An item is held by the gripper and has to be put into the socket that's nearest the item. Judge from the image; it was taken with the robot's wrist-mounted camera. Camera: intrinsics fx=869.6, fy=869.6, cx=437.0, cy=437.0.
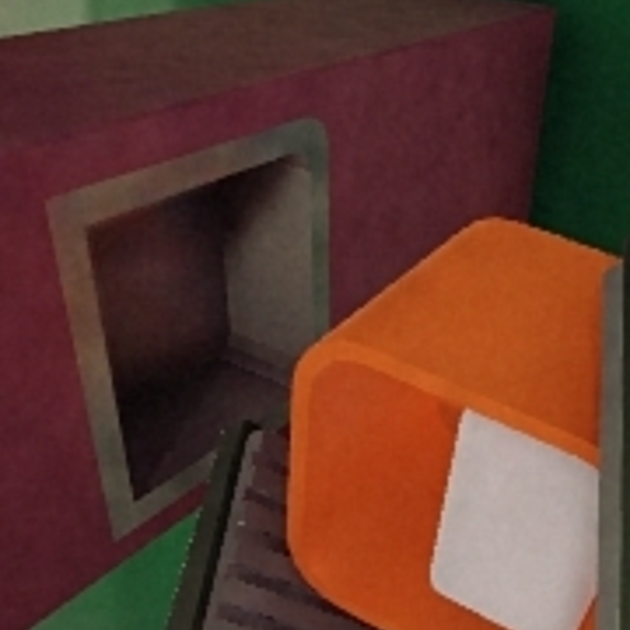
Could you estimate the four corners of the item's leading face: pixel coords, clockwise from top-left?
(294, 342), (462, 216), (430, 410), (285, 561)

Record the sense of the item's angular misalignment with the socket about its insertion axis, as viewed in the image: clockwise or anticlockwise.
anticlockwise

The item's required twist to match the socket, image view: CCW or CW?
CW

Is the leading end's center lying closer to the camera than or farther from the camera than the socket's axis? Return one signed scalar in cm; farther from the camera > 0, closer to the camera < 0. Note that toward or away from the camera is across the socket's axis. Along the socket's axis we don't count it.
-0.02

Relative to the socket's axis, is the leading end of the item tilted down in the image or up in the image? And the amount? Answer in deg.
2° up

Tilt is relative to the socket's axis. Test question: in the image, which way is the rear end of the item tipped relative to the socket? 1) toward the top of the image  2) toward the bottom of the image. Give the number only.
2

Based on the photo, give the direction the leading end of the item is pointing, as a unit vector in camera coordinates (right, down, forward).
[-0.87, -0.39, 0.28]

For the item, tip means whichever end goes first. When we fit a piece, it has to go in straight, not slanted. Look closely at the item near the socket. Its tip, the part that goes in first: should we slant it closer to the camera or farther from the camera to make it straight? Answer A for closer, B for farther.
B

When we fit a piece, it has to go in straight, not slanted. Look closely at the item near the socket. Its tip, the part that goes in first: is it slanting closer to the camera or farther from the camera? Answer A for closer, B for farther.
A

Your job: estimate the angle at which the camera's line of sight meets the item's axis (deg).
69

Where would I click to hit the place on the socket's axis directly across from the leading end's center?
(378, 383)

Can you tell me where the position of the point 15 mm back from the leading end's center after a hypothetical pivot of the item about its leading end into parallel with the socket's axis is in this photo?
(498, 432)

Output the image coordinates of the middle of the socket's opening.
(223, 321)

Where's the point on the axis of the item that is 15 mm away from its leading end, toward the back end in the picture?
(501, 438)

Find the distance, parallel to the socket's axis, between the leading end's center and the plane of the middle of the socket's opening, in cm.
2.24 cm

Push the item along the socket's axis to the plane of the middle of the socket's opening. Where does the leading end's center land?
(222, 321)

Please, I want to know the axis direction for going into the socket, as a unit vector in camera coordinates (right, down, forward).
[-0.84, -0.35, 0.40]

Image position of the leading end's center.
(376, 383)
